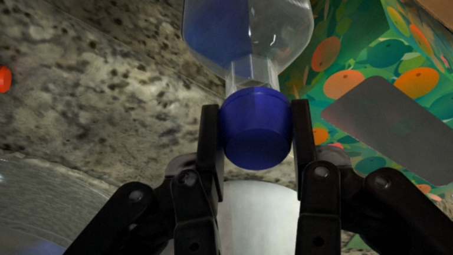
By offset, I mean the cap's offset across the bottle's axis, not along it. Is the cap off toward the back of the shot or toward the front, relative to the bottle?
Toward the front

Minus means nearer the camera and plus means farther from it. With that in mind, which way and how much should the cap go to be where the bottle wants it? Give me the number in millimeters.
+10 mm

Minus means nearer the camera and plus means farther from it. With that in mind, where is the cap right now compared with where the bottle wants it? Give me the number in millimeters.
-10 mm

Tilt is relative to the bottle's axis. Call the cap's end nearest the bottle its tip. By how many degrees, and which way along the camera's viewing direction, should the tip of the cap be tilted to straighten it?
4° toward the camera

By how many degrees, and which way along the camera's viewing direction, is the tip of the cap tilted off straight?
4° away from the camera
